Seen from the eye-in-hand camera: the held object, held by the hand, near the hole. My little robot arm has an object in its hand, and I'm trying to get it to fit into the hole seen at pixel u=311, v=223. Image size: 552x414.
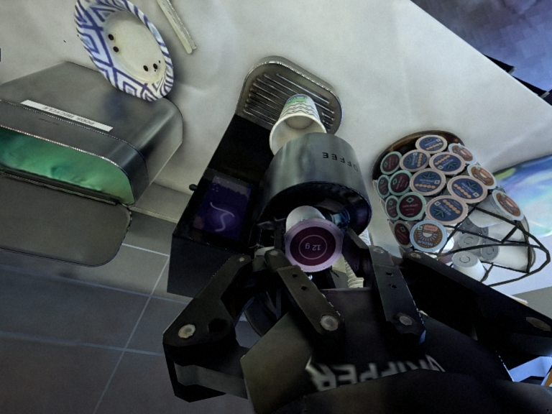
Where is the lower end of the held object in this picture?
(304,222)
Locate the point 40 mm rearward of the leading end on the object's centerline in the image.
(312,244)
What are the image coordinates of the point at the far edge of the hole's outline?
(310,236)
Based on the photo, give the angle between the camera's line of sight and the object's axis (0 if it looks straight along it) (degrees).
28°
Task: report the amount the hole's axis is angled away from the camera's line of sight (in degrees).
53°
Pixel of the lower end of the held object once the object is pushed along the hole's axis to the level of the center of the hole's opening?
(304,208)
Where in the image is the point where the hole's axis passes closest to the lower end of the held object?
(311,237)
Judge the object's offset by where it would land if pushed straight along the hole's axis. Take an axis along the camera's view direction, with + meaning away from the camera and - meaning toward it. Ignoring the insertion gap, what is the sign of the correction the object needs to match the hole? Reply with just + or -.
+
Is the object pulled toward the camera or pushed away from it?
pulled
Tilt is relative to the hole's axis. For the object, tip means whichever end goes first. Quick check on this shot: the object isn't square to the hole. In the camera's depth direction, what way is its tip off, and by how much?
Away from the camera, 26°
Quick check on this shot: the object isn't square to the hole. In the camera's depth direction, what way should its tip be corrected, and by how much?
Toward the camera, 26°
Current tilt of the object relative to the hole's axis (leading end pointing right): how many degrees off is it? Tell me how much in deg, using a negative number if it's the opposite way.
-9
